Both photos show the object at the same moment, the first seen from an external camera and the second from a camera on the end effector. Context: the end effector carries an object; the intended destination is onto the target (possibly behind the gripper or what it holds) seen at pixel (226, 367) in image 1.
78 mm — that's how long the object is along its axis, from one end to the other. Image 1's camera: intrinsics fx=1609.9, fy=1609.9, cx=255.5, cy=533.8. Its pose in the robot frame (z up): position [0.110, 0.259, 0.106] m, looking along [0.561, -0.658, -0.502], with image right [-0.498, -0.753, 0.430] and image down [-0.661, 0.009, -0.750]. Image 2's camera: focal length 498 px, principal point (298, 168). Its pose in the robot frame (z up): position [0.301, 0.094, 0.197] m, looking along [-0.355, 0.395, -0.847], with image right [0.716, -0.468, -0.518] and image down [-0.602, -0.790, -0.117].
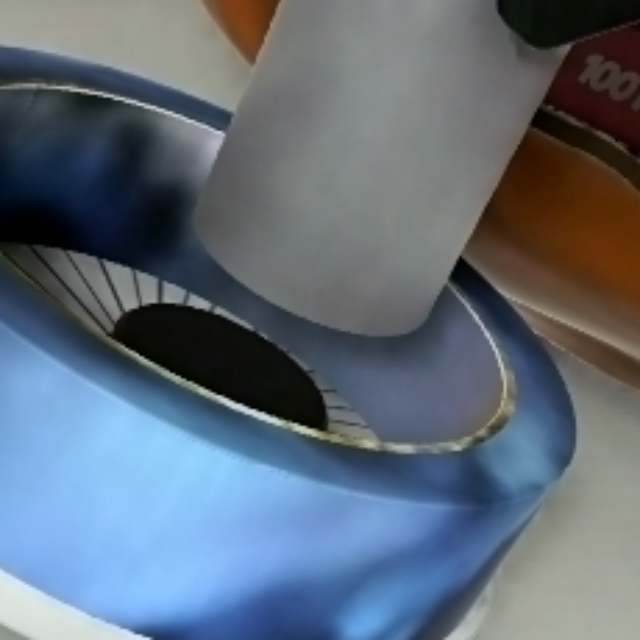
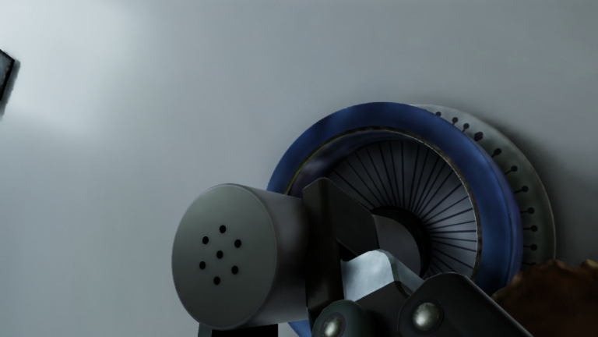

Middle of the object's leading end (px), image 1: (312, 259)
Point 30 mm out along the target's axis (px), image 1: (335, 159)
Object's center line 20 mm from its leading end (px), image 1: (380, 115)
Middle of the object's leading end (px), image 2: (376, 262)
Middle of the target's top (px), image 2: (382, 248)
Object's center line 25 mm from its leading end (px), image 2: (340, 260)
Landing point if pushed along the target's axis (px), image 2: (393, 260)
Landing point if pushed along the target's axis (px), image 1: (256, 364)
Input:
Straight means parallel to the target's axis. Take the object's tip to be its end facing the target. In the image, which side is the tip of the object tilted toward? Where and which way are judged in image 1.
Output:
Right
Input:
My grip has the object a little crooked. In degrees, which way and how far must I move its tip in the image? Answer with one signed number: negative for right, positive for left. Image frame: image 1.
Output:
2.8°
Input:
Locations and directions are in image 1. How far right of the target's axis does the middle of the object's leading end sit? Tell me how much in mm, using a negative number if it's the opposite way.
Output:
+3
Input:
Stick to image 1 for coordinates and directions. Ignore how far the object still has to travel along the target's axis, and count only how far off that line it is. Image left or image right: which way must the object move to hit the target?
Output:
Image left
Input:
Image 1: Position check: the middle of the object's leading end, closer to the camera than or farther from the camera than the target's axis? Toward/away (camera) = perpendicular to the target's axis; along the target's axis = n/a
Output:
Farther
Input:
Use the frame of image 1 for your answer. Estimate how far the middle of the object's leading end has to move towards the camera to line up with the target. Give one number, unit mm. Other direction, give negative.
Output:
+5
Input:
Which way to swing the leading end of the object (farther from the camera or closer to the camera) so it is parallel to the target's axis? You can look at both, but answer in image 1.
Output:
Closer
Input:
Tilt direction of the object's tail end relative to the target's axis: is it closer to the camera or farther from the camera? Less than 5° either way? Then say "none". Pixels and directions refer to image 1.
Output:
none
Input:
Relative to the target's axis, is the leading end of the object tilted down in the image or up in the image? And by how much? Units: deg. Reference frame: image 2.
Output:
3.7° down
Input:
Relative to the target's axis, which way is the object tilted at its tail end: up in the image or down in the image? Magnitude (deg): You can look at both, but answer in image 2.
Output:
3.7° up
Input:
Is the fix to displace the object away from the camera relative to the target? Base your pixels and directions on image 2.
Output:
Yes
